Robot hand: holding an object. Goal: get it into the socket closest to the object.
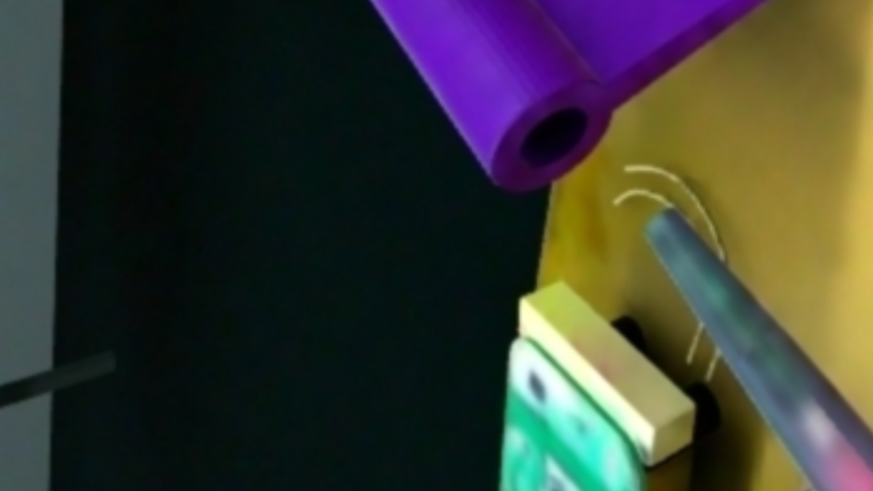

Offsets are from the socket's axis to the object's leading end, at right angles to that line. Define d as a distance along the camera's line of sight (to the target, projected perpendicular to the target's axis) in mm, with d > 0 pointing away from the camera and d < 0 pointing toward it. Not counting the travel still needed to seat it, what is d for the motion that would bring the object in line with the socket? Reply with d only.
1

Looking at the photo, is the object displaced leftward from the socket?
No

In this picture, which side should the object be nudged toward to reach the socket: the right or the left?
It should be nudged toward the left.

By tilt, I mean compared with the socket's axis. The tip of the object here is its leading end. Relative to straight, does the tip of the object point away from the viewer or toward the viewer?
toward
